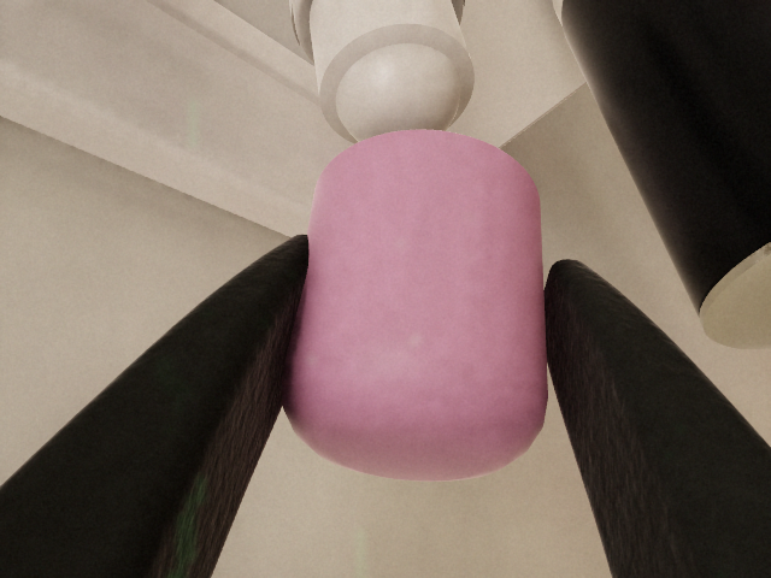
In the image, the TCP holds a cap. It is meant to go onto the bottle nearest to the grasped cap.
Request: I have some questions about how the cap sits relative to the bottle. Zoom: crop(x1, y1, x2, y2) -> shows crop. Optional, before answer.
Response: crop(180, 0, 650, 470)
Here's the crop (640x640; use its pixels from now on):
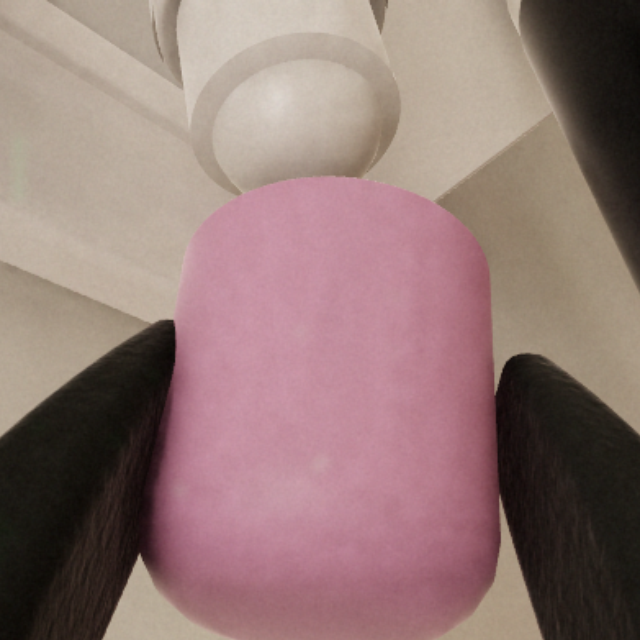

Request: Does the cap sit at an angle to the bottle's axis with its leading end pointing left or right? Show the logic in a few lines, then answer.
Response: Leading end at (334, 287)
30 mm back along its center line: (318, 517)
If it were straight, that would be at (386, 514)
The difference has a component of 67.2 px left
At about 9.75 px/mm, that's 67.2 / 9.75 = 6.9 mm
Its rear end leans asin(6.9 / 30) = 13° that way, so its leading end points right
So: Right

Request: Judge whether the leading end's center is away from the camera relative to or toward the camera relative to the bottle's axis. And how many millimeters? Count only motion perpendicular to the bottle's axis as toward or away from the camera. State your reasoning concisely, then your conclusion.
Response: Leading end at (334, 287), bottle at (309, 183)
Gap along the axis ≈ 20.5 mm
Pushed straight on, it lands at (306, 169)
Its miss has a component of 14.4 px toward the camera
Scale that way ≈ 5.43 px/mm
Offset = 14.4 / 5.43 = 2.7 mm
So: Toward, 2.7 mm

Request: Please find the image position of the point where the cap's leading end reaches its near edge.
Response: (309, 175)

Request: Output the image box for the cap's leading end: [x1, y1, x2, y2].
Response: [182, 175, 490, 371]

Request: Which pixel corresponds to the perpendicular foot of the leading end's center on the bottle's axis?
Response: (336, 300)
